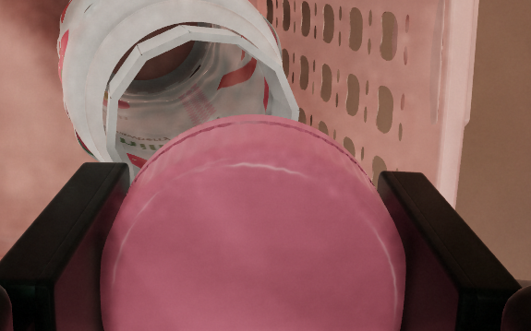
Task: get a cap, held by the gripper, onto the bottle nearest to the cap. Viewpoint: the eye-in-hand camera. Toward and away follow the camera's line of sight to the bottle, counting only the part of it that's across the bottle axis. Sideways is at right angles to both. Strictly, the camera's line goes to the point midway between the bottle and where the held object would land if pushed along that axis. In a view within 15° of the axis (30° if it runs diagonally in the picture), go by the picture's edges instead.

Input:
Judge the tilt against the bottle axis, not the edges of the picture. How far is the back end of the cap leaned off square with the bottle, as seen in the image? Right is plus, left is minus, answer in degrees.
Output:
-11°
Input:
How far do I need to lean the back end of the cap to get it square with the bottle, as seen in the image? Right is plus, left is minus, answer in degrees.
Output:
11°
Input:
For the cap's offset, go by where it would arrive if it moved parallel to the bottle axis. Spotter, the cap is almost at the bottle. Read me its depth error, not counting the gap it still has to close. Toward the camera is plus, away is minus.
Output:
-12.8 mm
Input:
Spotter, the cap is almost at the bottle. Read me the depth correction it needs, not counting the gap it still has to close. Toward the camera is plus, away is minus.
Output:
+12.8 mm
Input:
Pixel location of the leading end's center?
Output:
(252, 244)
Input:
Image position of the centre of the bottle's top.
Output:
(206, 129)
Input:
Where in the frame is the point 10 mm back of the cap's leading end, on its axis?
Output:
(253, 277)
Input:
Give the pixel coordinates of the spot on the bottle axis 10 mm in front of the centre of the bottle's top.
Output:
(216, 145)
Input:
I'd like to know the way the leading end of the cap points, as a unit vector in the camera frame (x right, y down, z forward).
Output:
[-0.04, -0.24, 0.97]
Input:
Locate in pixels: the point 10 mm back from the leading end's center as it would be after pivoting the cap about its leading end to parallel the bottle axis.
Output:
(268, 276)
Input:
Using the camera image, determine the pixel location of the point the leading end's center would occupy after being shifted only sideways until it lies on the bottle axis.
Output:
(228, 166)
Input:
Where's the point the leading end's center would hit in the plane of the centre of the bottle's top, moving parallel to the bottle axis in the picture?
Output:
(227, 194)
